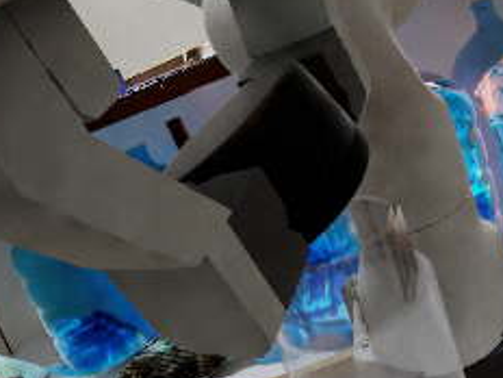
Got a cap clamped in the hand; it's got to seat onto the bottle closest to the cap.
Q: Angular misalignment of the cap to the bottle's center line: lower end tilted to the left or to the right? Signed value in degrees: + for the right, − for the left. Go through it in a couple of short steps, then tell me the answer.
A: Lower end at (296, 202)
10 mm back along its center line: (254, 158)
If it were straight, that would be at (273, 145)
The difference has a component of 22.6 px to the left
At about 6.47 px/mm, that's 22.6 / 6.47 = 3.5 mm
Its top leans asin(3.5 / 10) = 20° that way, so its lower end points to the right
Final answer: +20

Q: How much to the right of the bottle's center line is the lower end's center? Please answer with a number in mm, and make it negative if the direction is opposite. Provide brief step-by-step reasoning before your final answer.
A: Lower end at (296, 202), bottle at (329, 231)
Gap along the axis ≈ 7.1 mm
Pushed straight on, it lands at (310, 240)
Its miss has a component of 20.6 px to the left
Scale that way ≈ 6.14 px/mm
Offset = 20.6 / 6.14 = 3.4 mm
Final answer: -3.4

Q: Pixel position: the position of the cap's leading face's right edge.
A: (367, 137)

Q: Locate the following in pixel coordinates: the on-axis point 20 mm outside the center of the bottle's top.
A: (286, 119)

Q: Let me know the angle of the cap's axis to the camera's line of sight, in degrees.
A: 68 degrees
